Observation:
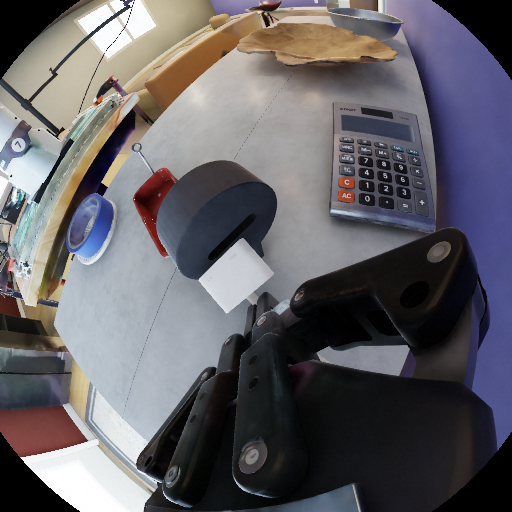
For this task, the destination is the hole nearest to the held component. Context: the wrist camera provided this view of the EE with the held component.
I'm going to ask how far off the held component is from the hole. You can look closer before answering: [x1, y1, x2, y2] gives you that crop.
[140, 190, 290, 340]
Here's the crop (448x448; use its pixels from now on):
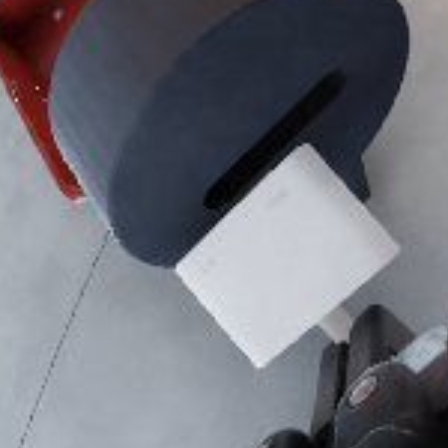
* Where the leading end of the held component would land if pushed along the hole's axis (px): [219, 187]
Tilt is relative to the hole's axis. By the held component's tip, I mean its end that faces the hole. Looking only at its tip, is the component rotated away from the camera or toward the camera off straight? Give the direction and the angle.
Toward the camera, 19°
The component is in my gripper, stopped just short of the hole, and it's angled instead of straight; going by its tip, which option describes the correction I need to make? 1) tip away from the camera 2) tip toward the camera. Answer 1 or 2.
1
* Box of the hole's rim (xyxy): [203, 69, 345, 208]
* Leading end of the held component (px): [238, 209]
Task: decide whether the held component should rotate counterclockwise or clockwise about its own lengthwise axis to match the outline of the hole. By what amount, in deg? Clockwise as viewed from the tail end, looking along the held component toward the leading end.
Clockwise, 14 degrees
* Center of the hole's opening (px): [275, 140]
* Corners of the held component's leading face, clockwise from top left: [169, 272], [299, 144], [312, 142], [187, 263]
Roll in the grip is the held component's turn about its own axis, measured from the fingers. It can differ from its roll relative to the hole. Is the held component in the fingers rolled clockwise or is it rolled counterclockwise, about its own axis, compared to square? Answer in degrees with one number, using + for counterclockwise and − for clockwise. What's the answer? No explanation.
6
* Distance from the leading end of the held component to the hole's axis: 14.5 mm
